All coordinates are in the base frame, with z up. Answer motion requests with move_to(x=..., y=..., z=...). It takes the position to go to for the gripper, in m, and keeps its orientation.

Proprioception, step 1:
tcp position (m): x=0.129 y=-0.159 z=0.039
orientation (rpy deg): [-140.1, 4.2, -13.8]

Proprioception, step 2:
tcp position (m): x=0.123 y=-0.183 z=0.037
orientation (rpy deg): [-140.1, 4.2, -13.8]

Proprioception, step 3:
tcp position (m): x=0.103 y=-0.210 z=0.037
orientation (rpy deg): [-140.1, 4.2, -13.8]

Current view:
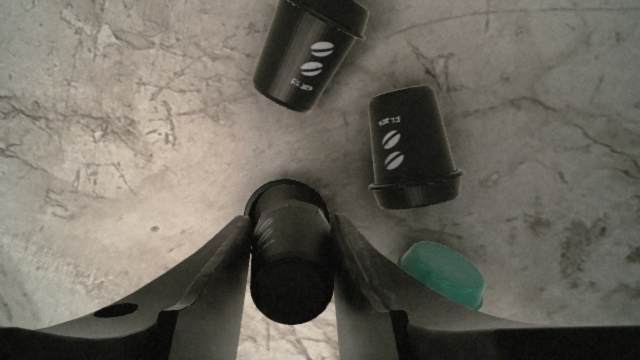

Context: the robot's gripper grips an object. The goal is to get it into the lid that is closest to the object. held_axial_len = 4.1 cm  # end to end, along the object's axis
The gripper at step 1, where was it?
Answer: x=0.129 y=-0.159 z=0.039
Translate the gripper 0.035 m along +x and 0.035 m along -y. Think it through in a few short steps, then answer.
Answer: Now at x=0.103 y=-0.210 z=0.037
Move by x=0.035 y=-0.035 z=0.000
x: 0.103 + 0.035 = 0.138
y: -0.210 - 0.035 = -0.245
z: 0.037 + 0.000 = 0.037
Final answer: move_to(x=0.138, y=-0.245, z=0.037)
